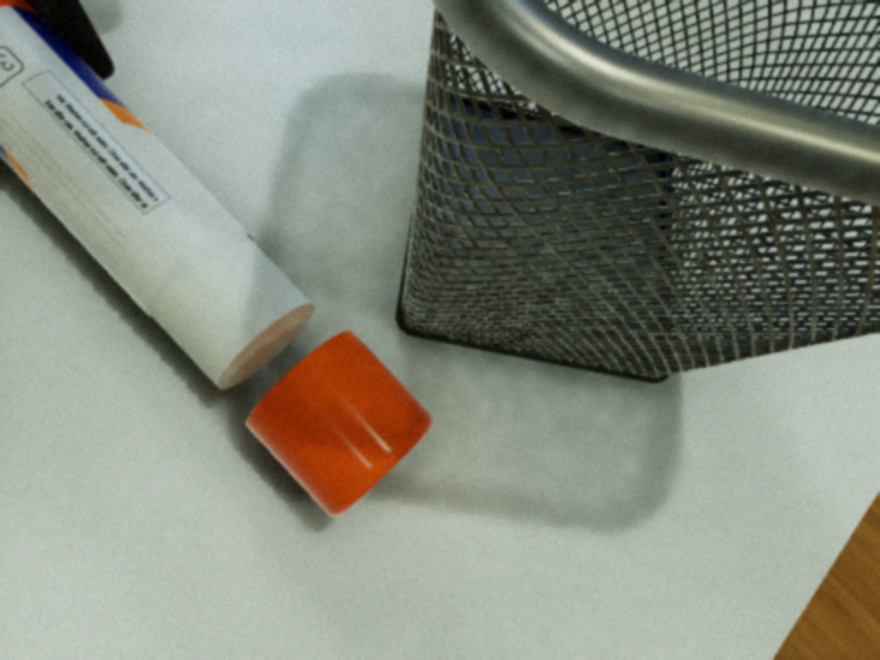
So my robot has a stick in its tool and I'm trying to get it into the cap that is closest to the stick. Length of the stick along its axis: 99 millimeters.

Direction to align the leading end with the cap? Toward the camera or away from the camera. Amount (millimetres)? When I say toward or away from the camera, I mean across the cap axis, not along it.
Toward, 1.6 mm
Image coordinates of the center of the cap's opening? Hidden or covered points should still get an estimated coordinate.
[300, 377]
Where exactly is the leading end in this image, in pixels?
[267, 346]
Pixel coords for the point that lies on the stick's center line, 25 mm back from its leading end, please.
[185, 258]
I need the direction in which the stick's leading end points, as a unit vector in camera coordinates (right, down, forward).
[0.69, 0.72, -0.07]
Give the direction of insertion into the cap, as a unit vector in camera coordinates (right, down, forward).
[0.69, 0.72, -0.07]
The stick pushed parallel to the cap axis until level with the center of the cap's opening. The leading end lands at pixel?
[299, 380]
